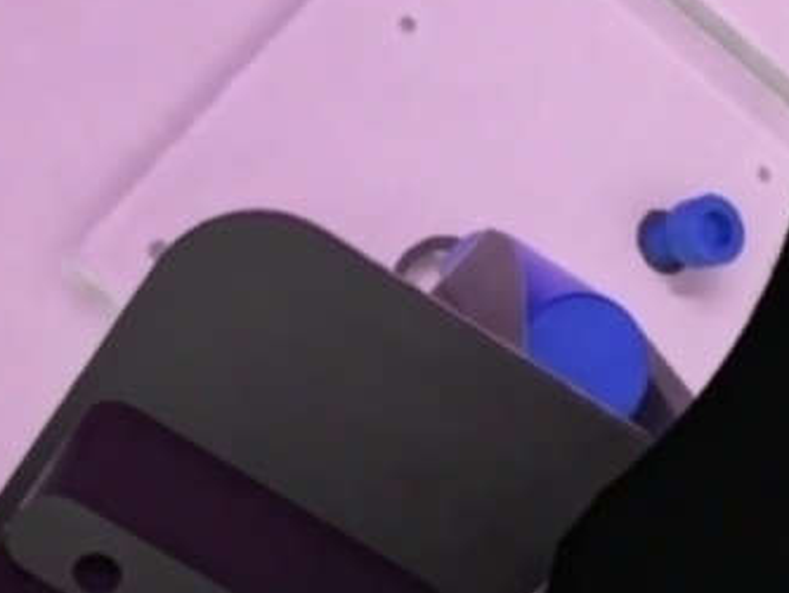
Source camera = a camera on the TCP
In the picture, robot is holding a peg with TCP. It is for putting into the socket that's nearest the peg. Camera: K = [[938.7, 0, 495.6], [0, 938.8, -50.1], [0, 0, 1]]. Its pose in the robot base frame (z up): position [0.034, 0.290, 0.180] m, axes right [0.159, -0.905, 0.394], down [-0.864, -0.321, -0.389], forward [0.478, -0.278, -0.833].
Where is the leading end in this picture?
(487, 281)
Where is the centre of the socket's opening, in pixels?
(444, 299)
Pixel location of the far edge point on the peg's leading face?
(536, 272)
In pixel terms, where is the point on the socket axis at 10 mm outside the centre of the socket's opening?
(464, 295)
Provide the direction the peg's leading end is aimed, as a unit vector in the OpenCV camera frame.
[-0.21, 0.15, 0.97]
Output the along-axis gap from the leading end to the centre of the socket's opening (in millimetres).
23.4 mm
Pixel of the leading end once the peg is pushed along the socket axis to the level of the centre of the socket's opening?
(437, 293)
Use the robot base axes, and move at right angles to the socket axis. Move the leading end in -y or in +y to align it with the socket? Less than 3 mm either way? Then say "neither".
neither
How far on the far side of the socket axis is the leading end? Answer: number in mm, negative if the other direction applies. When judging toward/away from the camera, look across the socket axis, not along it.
-1.0
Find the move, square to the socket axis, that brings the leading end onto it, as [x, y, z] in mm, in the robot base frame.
[-0.8, -1.4, 0.0]
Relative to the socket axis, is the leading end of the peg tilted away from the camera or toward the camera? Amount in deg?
Away, 14°
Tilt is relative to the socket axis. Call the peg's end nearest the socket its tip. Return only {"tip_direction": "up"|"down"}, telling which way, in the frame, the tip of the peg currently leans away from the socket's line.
{"tip_direction": "up"}
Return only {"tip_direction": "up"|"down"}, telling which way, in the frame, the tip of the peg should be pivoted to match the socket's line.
{"tip_direction": "down"}
